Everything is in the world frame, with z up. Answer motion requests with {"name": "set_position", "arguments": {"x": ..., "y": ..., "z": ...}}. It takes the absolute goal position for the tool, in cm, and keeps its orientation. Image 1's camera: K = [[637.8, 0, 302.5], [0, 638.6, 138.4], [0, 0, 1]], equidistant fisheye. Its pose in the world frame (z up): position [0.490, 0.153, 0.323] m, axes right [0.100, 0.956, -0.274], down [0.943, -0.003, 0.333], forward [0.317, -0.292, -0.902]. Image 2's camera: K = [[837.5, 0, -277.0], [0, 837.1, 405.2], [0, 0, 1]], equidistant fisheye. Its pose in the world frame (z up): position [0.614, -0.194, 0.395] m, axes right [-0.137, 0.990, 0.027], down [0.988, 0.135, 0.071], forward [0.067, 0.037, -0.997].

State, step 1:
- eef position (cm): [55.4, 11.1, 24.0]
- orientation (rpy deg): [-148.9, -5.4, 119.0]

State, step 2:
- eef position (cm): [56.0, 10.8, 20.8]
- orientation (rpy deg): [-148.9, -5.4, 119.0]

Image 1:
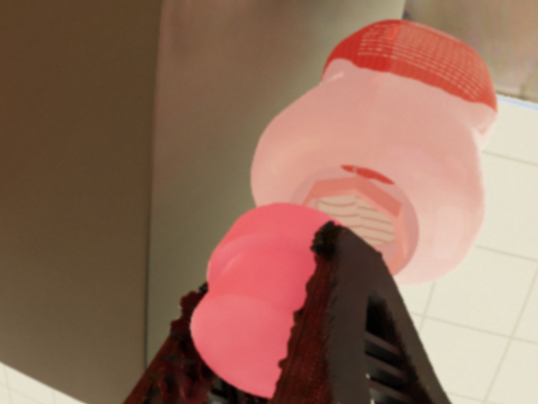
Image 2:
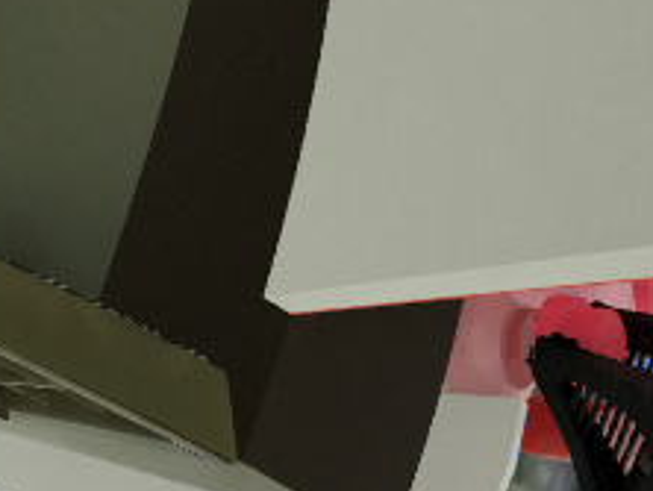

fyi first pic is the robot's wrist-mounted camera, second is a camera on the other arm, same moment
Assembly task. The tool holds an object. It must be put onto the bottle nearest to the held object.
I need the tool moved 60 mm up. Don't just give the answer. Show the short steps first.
Now at [56.0, 10.8, 20.8]
Move by [0.0, 0.0, 6.0]
x: 56.0 + 0.0 = 56.0
y: 10.8 + 0.0 = 10.8
z: 20.8 + 6.0 = 26.8
Answer: {"name": "set_position", "arguments": {"x": 56.0, "y": 10.8, "z": 26.8}}

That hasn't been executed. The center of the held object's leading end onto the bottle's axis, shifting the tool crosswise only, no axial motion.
{"name": "set_position", "arguments": {"x": 56.0, "y": 11.5, "z": 20.8}}

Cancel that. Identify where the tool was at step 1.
[55.4, 11.1, 24.0]

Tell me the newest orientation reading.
[-148.9, -5.4, 119.0]
